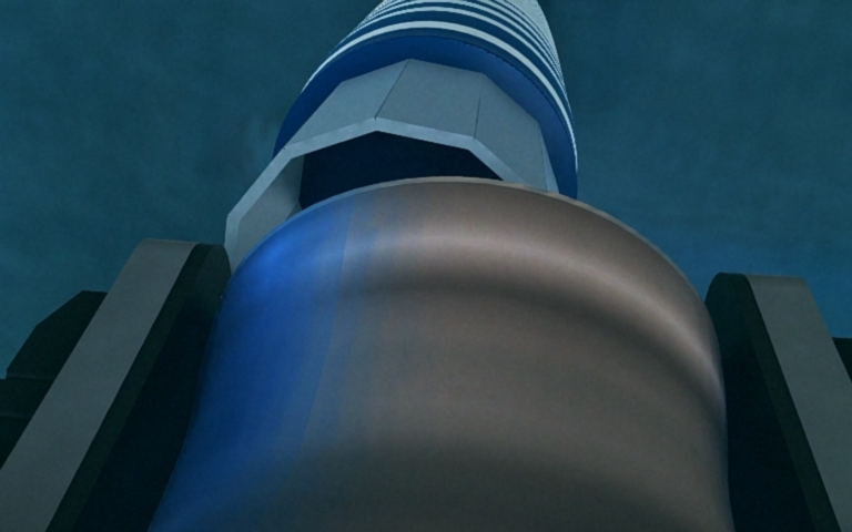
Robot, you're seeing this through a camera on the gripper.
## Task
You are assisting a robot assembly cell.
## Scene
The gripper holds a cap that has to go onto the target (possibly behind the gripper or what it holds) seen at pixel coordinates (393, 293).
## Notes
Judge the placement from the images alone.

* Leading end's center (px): (460, 384)
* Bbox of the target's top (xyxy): [220, 118, 574, 442]
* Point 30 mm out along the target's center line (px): (347, 451)
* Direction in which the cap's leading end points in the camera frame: [0.10, -0.64, 0.76]
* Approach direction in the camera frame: [0.09, -0.40, 0.91]
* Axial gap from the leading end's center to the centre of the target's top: 1.8 cm
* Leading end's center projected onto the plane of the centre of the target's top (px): (468, 302)

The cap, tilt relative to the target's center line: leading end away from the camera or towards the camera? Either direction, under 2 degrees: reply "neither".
Towards

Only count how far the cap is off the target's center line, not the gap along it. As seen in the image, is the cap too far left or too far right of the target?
Too far right

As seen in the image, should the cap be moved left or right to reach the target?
Left
